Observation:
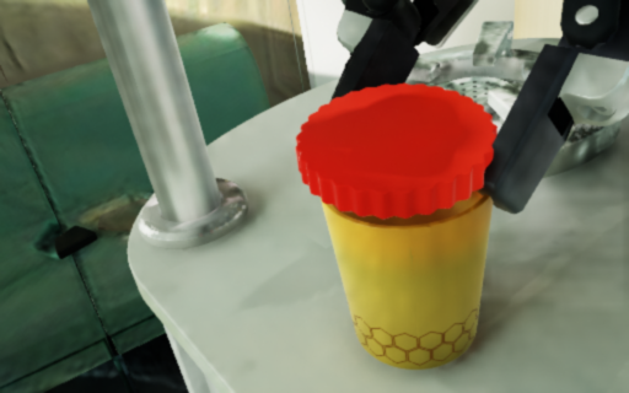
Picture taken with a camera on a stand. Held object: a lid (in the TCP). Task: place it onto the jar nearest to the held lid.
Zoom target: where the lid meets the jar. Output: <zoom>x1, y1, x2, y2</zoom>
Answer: <zoom>280, 53, 620, 393</zoom>
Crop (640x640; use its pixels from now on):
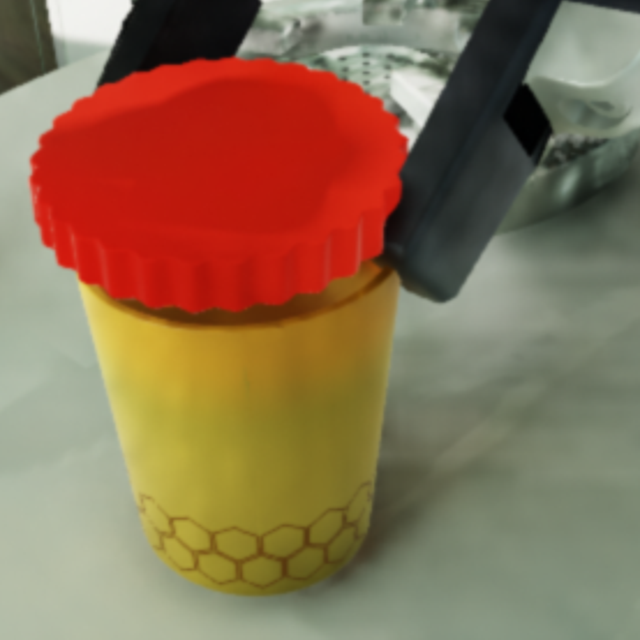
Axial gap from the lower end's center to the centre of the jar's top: 4.9 mm
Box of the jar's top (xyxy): [71, 157, 406, 329]

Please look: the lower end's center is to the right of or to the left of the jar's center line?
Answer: Left

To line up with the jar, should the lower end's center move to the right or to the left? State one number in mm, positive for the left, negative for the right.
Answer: -2.1
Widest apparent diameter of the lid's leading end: 371 px
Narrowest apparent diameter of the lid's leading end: 213 px
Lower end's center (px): (216, 194)
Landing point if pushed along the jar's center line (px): (218, 225)
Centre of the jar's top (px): (234, 233)

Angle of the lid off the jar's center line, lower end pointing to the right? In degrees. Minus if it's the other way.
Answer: -1

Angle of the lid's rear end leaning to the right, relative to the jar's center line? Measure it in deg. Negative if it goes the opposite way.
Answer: 1

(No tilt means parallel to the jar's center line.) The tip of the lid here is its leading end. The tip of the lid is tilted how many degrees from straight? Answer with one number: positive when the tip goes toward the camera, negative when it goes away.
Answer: -6°

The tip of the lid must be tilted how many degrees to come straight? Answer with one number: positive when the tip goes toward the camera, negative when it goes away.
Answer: +6°
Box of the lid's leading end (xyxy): [35, 100, 406, 315]
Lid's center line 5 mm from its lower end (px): (214, 164)
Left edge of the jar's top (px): (71, 246)

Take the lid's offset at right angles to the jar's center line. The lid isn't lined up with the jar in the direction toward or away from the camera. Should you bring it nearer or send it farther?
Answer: Nearer

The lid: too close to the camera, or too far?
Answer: Too far
